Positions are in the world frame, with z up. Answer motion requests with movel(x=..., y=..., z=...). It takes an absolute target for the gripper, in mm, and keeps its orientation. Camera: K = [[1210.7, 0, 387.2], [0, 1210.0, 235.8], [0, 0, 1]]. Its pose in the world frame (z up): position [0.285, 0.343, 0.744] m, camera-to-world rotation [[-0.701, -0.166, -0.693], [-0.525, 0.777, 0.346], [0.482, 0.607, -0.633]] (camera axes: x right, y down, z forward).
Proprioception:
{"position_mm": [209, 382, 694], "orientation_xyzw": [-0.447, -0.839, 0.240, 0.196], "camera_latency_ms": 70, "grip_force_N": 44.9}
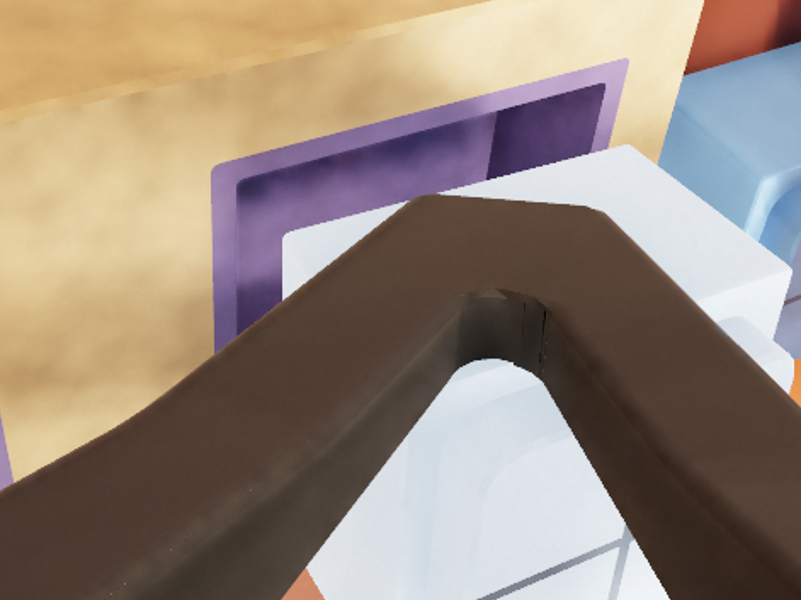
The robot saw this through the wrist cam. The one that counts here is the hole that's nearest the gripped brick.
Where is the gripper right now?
[209, 382, 694]
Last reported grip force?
44.9 N
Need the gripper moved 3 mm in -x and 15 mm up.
movel(x=206, y=382, z=709)
